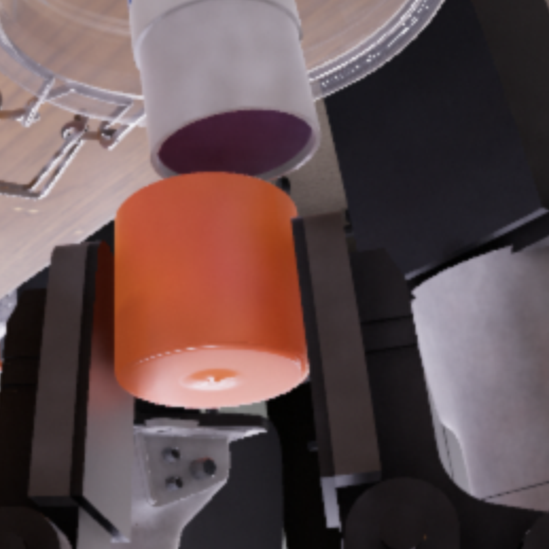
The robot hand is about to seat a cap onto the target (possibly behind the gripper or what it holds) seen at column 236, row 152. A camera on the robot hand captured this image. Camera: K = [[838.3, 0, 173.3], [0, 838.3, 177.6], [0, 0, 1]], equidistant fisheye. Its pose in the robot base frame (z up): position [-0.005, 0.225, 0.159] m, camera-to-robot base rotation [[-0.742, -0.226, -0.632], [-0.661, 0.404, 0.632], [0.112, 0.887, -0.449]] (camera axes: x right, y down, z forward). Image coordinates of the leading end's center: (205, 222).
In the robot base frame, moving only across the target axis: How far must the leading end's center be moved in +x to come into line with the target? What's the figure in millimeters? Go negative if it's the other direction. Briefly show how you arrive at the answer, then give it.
Move right ≈ 5.9 mm, along [-0.66, -0.75, 0.00]
Move away from the camera ≈ -7.2 mm, along [-0.75, 0.66, 0.00]
x: 5.9 × -0.66 + -7.2 × -0.75 = 1.5 mm
Answer: 1.5
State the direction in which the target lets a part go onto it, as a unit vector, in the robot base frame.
[0.00, 0.00, -1.00]
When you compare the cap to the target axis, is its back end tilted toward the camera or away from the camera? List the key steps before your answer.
Leading end at (205, 222)
20 mm back along its center line: (212, 347)
If it were straight, that would be at (223, 351)
The difference has a component of 4.5 px toward the camera
At about 1.82 px/mm, that's 4.5 / 1.82 = 2.5 mm
Its back end leans asin(2.5 / 20) = 7° that way, so its leading end points away from the camera
Answer: Toward
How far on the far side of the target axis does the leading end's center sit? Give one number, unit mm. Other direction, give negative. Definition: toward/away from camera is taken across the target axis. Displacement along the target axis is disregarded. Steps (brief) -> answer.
Leading end at (205, 222), target at (236, 152)
Gap along the axis ≈ 7.1 mm
Pushed straight on, it lands at (199, 180)
Its miss has a component of 21.9 px away from the camera
Scale that way ≈ 3.06 px/mm
Offset = 21.9 / 3.06 = 7.2 mm
Answer: 7.2
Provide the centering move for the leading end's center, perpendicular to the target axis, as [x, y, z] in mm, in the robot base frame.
[1.4, -9.2, 0.0]
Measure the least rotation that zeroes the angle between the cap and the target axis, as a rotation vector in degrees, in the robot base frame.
[-2, -8, 0]
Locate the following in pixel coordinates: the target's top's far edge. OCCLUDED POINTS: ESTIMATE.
(240, 189)
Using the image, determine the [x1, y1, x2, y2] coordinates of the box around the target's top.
[150, 106, 321, 190]
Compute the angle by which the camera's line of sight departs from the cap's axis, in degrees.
60°
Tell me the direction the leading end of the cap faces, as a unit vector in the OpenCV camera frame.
[-0.03, -0.83, 0.55]
